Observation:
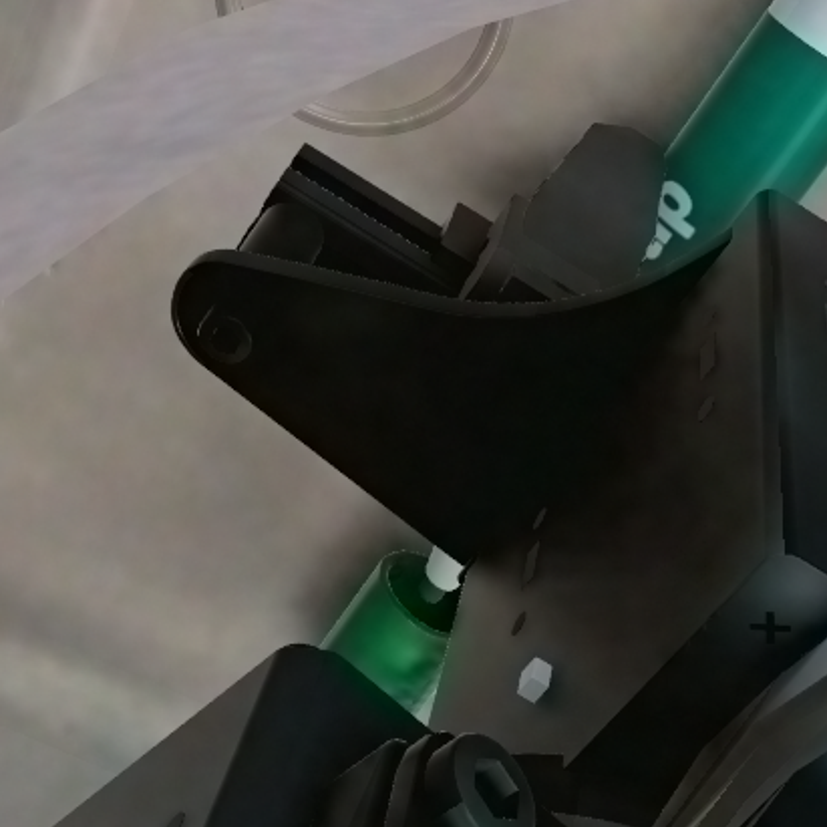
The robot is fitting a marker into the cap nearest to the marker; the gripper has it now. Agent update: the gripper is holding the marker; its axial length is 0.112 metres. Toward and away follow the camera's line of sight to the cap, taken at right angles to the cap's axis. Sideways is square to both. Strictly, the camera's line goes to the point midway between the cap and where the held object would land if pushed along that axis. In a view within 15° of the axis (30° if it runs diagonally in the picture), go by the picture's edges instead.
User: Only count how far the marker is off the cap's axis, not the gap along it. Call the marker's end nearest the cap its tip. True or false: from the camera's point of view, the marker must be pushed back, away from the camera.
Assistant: True
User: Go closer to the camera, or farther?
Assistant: Farther.
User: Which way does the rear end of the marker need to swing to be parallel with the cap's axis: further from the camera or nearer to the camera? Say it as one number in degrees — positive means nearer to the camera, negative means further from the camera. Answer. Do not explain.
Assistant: 0
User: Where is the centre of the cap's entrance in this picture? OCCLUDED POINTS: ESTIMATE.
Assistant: [431, 593]
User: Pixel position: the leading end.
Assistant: [427, 595]
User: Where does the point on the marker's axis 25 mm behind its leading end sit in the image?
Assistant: [520, 468]
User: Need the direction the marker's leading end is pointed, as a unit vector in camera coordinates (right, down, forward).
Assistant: [-0.52, 0.81, 0.27]
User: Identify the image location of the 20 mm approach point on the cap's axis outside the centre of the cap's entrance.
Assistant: [503, 492]
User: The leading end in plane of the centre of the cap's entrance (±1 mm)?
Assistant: yes
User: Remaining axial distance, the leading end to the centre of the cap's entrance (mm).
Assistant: 0.7 mm
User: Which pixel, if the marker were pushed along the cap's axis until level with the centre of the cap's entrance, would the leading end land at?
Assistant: [424, 599]
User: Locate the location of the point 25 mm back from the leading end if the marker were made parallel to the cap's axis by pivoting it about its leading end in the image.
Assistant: [519, 467]
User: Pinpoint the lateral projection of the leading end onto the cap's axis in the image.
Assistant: [433, 590]
